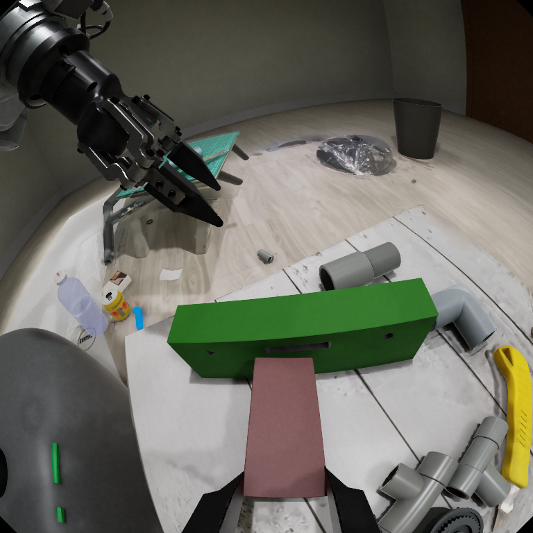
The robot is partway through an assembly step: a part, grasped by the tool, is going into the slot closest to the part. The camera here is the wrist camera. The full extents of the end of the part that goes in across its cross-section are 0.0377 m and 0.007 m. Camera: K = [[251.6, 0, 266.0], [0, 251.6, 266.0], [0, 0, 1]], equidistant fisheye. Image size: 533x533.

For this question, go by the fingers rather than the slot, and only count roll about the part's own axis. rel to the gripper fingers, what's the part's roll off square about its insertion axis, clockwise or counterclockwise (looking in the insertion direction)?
clockwise
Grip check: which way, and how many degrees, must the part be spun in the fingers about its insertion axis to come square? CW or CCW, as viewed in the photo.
CCW 7.4°
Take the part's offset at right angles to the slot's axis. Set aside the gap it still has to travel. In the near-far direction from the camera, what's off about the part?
It's too far from the camera.
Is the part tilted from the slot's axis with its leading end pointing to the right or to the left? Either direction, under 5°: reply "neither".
neither
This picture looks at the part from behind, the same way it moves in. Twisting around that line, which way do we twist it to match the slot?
Counterclockwise.
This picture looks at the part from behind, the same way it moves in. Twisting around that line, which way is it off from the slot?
Clockwise.
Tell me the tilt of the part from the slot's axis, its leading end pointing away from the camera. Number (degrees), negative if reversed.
4.6
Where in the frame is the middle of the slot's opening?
(298, 348)
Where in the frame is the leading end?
(283, 360)
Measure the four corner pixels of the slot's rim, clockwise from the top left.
(266, 347), (328, 341), (328, 347), (269, 353)
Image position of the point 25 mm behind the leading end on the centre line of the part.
(284, 396)
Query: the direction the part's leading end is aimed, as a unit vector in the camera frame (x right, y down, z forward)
[0.02, -0.62, 0.78]
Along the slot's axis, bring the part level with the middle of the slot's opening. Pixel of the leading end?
(283, 352)
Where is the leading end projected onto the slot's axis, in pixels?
(298, 356)
